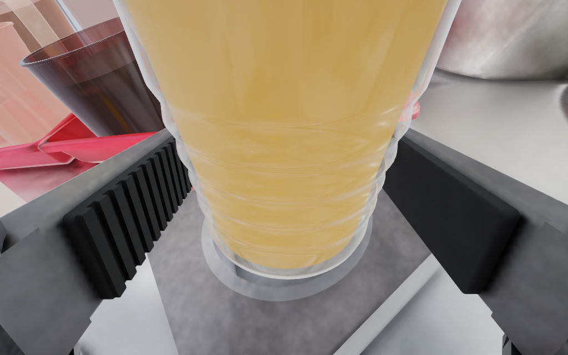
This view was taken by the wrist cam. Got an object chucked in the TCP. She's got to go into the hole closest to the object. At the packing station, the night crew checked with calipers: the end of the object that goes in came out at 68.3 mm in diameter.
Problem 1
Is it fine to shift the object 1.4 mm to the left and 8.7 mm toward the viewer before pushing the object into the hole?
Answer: No. That move goes the wrong way. Swing the object's upper end 11° to the left and 6° toward the viewer, pivoting on its bottom. Move the object 1.4 mm to the left and 8.7 mm away from the viewer. Then slide it straight in.

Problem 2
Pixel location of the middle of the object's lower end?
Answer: [287, 213]

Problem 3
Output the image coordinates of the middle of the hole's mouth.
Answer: [283, 211]

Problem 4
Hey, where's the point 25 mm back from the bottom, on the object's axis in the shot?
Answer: [287, 165]

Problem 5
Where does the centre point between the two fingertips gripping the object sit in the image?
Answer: [285, 139]

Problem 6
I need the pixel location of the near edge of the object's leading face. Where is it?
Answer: [308, 279]

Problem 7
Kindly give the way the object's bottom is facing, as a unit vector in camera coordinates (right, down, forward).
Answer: [0.01, 0.81, 0.59]

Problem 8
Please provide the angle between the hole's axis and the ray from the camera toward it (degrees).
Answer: 39

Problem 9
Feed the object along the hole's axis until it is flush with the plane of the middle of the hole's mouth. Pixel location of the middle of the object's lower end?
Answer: [290, 225]

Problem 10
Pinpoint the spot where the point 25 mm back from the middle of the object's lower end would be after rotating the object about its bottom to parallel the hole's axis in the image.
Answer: [275, 171]

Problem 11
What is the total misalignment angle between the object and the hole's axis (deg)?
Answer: 13
